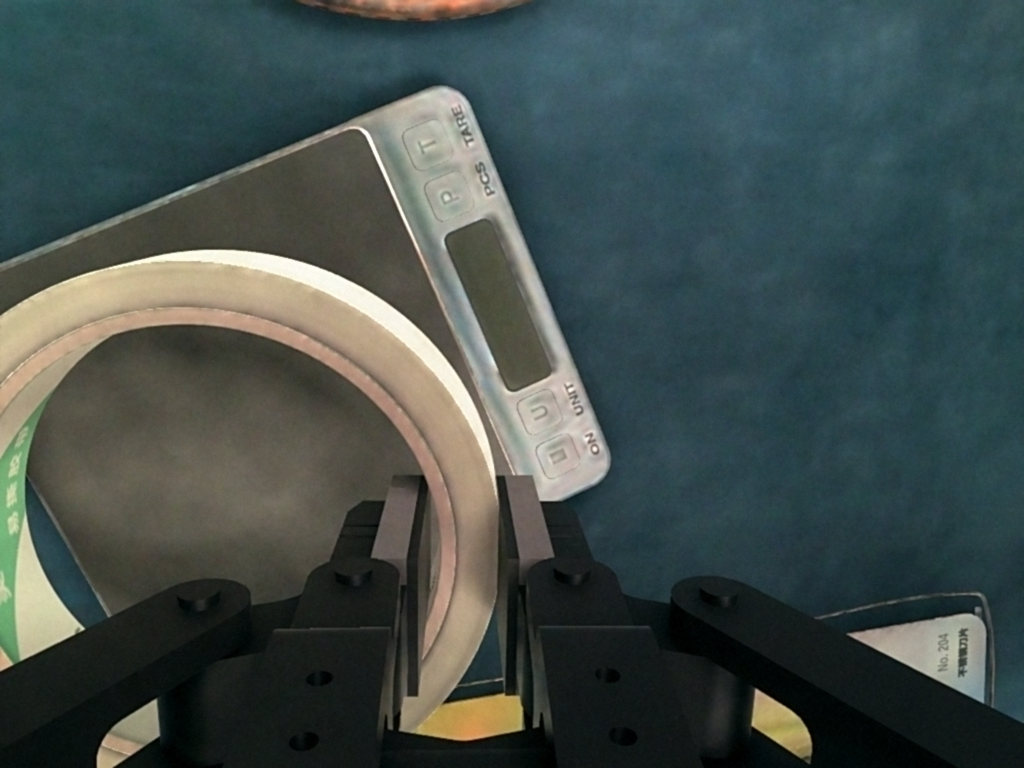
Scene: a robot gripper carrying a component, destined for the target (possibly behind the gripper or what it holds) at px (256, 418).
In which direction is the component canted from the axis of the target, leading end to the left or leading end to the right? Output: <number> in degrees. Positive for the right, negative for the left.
7
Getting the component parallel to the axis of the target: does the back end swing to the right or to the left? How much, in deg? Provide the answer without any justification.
right, 7°
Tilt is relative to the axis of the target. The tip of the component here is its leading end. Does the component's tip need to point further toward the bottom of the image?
Yes
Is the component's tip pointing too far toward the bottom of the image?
No
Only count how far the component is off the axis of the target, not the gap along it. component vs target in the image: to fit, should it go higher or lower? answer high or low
high
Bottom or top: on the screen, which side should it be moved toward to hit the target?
top
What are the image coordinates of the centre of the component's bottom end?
[236, 508]
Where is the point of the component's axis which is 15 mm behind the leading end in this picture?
[213, 541]
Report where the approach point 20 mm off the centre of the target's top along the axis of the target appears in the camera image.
[244, 438]
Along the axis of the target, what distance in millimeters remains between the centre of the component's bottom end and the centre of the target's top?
Hard to tell when looking along the axis: probably 23 to 44 mm. A side view would settle it.
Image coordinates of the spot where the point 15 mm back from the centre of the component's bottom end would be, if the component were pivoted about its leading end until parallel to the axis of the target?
[223, 535]
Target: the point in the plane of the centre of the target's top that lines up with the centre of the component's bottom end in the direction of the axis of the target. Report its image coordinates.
[256, 464]
